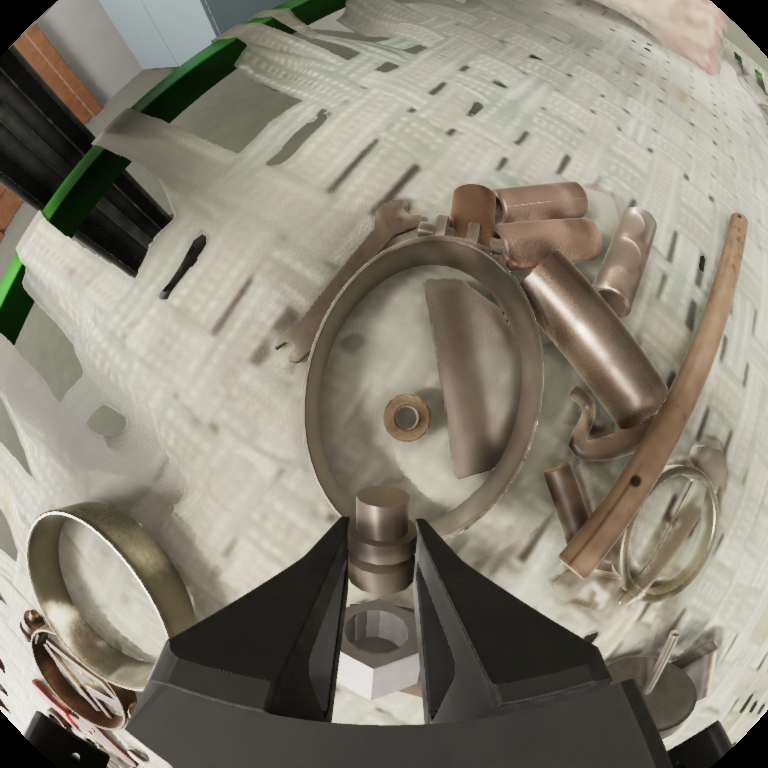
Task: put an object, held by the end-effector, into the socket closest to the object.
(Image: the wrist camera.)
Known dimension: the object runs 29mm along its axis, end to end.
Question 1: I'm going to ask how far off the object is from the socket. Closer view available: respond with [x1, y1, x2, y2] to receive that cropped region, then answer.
[250, 450, 510, 710]
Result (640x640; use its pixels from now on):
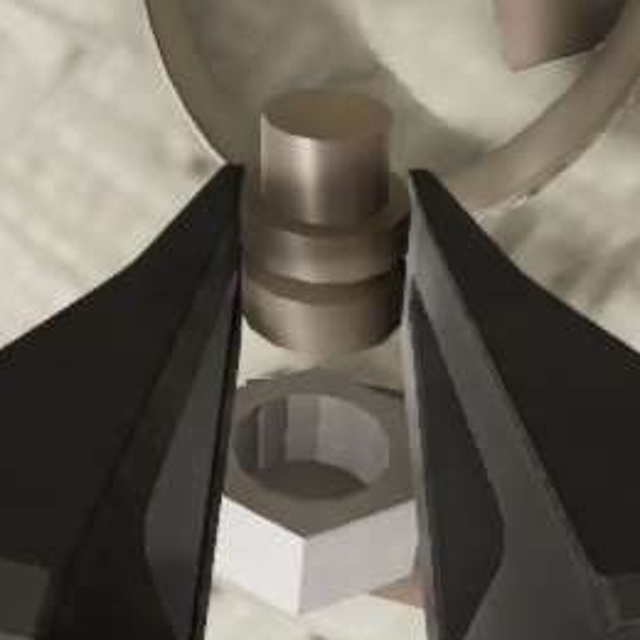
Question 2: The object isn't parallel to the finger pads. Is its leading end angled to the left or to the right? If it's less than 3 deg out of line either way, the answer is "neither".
neither
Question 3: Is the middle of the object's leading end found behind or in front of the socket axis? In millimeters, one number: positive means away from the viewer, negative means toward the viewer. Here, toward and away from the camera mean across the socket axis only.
-4.2
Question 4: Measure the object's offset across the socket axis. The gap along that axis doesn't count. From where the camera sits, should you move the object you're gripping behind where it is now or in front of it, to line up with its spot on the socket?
Behind
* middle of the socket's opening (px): (311, 444)
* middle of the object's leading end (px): (321, 305)
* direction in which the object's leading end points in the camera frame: [-0.04, 0.99, 0.10]
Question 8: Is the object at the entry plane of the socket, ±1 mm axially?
no
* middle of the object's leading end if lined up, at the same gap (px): (323, 288)
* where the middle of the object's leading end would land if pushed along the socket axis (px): (309, 462)
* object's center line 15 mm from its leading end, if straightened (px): (328, 214)
